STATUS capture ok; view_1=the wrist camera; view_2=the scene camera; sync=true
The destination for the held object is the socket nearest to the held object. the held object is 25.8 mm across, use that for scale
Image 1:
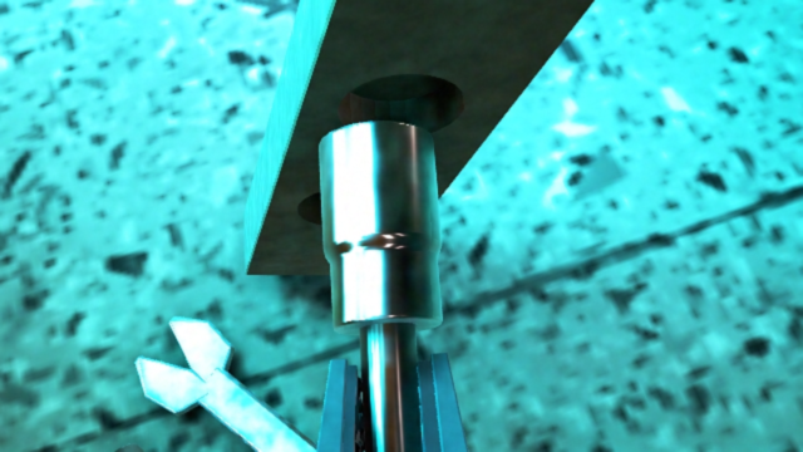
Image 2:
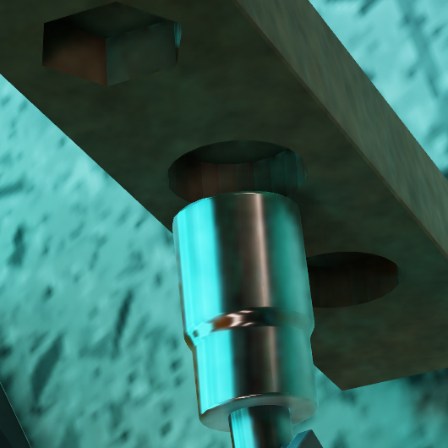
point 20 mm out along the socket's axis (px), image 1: (410, 191)
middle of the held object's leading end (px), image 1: (375, 142)
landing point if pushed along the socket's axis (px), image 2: (234, 197)
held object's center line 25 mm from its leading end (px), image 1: (383, 249)
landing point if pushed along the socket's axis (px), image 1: (374, 126)
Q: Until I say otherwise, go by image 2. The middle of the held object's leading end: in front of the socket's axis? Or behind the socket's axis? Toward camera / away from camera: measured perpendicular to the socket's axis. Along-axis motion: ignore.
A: behind
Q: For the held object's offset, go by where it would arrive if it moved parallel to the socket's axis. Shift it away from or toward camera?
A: Toward
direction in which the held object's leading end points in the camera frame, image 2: [-0.10, -0.91, 0.41]
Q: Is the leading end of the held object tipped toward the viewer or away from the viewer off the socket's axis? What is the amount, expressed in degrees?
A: 5° toward
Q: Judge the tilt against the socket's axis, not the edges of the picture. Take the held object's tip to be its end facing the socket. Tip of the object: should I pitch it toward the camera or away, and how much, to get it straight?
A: Away, 5°
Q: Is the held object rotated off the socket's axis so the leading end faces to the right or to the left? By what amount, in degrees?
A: 3° left
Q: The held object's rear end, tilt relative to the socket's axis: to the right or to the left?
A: right
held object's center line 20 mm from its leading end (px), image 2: (246, 308)
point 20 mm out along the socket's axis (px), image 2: (242, 265)
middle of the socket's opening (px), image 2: (236, 175)
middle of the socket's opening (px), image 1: (401, 109)
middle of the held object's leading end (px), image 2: (235, 215)
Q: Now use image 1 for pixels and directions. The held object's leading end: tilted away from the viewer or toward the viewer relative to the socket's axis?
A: toward
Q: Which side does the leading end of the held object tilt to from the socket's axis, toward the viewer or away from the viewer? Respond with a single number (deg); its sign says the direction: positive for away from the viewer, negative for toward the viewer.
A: -6
